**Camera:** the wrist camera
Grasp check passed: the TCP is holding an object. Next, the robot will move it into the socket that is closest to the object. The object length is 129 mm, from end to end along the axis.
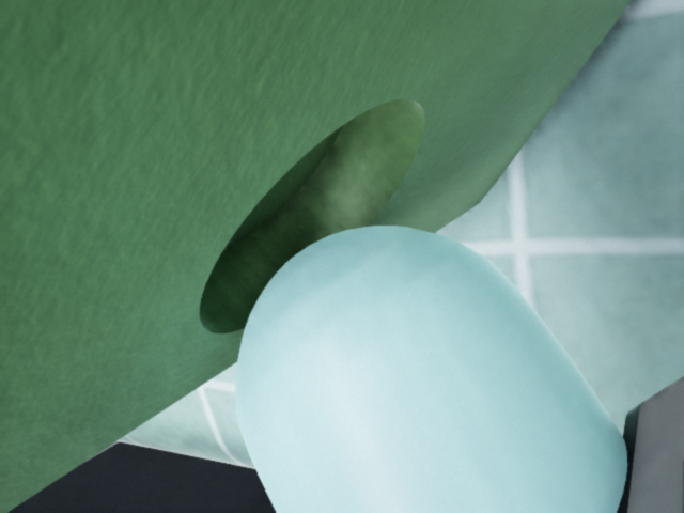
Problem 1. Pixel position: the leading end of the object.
(310, 255)
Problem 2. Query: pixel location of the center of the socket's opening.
(318, 224)
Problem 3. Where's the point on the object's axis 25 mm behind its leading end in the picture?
(436, 460)
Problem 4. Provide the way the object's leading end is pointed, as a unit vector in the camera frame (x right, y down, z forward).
[-0.51, -0.80, 0.33]
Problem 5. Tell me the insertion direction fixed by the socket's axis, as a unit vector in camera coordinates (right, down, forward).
[-0.69, -0.68, 0.26]
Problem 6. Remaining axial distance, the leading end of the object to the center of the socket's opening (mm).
0.9 mm
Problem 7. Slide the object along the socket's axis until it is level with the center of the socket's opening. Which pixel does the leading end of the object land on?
(305, 249)
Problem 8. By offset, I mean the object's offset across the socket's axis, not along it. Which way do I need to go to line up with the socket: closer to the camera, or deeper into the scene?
Closer to the camera.
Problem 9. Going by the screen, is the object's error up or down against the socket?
The error is down on the screen.
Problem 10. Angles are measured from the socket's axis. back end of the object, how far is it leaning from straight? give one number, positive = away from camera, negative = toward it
-5°
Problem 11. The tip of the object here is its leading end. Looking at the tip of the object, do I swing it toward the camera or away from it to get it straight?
Toward
